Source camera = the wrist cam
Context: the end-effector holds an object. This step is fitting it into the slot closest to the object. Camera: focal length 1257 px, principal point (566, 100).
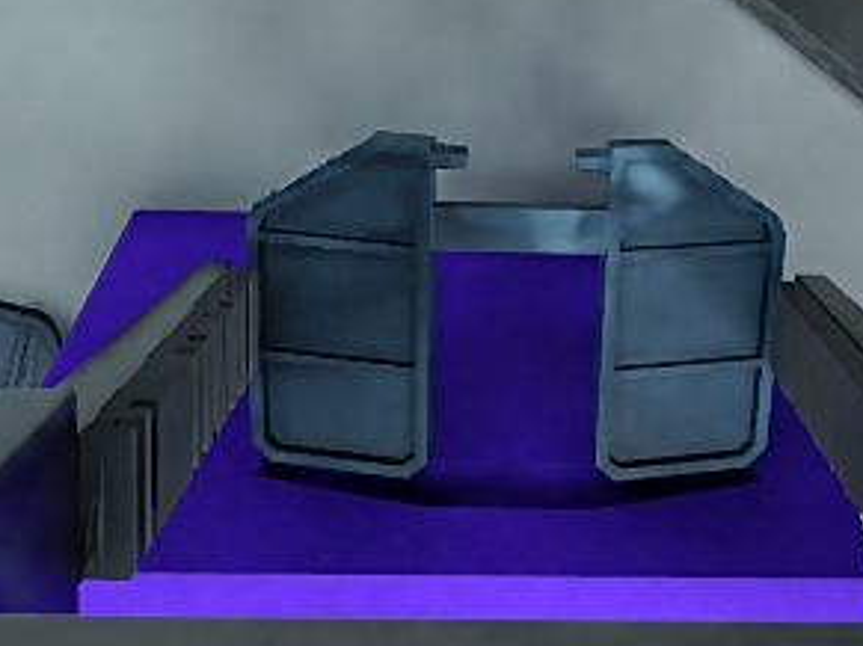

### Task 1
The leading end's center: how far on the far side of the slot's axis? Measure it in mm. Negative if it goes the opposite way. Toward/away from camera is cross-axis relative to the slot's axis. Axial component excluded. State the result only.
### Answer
-2.5
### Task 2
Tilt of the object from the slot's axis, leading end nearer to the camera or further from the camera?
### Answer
Nearer
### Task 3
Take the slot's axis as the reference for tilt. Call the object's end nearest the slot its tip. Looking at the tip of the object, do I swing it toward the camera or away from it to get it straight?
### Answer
Away
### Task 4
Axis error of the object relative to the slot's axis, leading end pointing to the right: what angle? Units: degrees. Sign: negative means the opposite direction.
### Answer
0
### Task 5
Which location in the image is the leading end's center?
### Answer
(510, 466)
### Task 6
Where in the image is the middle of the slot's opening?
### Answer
(511, 484)
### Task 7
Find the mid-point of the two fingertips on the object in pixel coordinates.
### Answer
(515, 319)
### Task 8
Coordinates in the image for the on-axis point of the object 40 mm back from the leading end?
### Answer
(521, 164)
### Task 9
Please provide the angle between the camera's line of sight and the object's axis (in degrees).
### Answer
58°
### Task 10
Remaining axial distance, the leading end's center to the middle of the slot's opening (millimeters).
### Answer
5.3 mm
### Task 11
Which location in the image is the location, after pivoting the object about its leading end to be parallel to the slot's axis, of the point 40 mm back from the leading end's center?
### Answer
(521, 189)
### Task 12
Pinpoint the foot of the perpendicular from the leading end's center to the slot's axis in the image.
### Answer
(512, 452)
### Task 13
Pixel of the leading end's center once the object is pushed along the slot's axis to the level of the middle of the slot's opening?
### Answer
(509, 498)
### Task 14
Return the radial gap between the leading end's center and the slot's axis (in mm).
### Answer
2.5 mm
